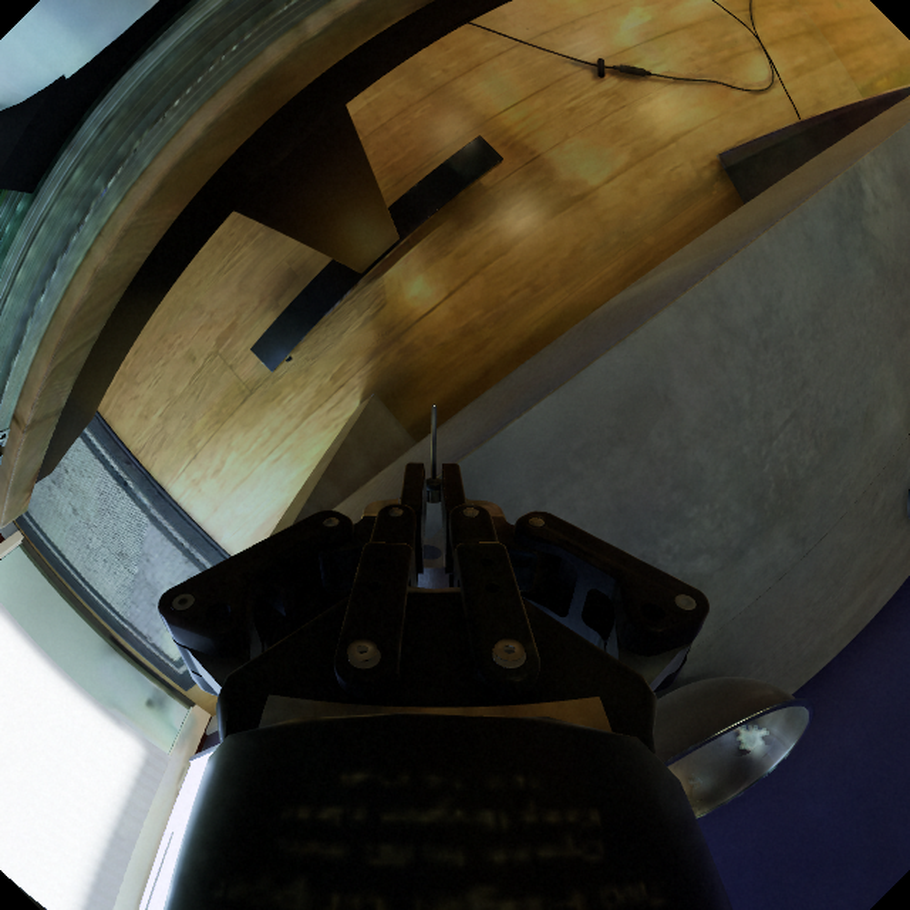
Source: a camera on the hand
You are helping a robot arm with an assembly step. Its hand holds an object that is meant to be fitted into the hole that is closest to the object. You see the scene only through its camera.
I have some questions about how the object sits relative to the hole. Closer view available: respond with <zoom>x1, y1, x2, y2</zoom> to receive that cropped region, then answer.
<zoom>330, 390, 520, 580</zoom>
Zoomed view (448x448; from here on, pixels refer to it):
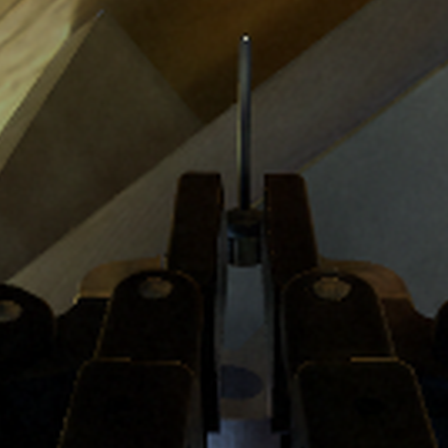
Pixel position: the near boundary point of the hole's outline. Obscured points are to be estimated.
(229, 399)
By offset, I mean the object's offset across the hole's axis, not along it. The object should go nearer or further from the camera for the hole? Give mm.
Nearer, 3.1 mm.
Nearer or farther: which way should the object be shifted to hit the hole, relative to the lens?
Nearer
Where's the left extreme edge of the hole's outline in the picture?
(200, 377)
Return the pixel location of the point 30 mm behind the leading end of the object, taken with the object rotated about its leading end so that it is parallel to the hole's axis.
(266, 87)
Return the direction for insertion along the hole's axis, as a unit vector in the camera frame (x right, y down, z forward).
[-0.14, 0.94, 0.32]
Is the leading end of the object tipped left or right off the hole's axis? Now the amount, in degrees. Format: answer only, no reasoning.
Right, 7 deg
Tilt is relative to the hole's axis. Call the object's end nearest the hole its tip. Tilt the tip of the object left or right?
Left
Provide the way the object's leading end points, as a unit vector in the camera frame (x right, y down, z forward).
[-0.03, 0.94, 0.35]
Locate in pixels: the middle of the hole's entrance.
(231, 382)
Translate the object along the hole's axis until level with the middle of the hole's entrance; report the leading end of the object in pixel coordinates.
(228, 372)
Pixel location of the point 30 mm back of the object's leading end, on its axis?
(245, 86)
